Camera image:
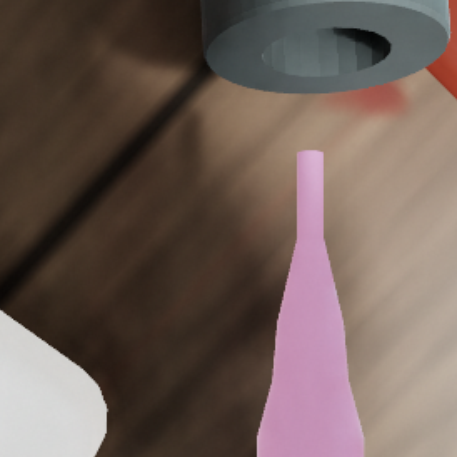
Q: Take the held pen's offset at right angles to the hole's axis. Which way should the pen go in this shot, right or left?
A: It should go right.
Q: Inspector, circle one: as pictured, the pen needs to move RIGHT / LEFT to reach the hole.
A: Right
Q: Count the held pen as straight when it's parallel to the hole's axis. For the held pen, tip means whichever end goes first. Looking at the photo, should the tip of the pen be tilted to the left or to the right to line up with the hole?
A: To the left.
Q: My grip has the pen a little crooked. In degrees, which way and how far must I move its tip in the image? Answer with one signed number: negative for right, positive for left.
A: 3°
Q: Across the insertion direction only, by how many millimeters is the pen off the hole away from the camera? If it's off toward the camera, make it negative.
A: +4.7 mm
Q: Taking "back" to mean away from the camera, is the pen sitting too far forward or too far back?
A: too far back
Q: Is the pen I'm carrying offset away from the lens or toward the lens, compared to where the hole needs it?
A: It's offset away from the lens.
